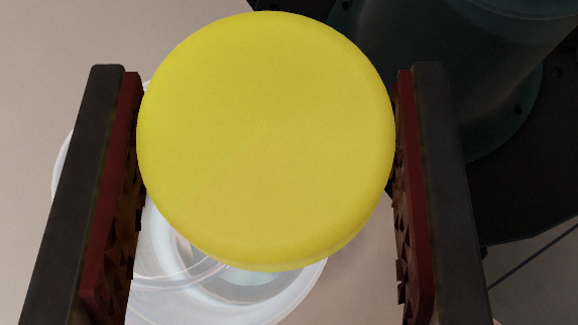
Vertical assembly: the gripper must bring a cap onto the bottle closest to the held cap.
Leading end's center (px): [269, 153]
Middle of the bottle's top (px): [152, 187]
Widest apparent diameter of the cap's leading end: 236 px
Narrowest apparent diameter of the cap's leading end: 229 px
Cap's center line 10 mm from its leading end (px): [266, 140]
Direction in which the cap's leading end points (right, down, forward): [0.02, 0.21, 0.98]
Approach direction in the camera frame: [0.02, 0.13, 0.99]

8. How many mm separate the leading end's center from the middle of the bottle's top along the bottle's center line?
Unclear from nearly end-on: about 0 to 13 mm. A side view would help.
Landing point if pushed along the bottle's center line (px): [271, 159]

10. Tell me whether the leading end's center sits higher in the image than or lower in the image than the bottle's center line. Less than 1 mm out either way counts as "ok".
Higher

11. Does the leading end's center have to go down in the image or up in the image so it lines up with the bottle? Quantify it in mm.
5 mm down

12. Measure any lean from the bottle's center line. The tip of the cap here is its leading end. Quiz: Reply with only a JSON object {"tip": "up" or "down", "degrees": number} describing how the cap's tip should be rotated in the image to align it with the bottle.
{"tip": "up", "degrees": 5}
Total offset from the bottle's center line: 22 mm
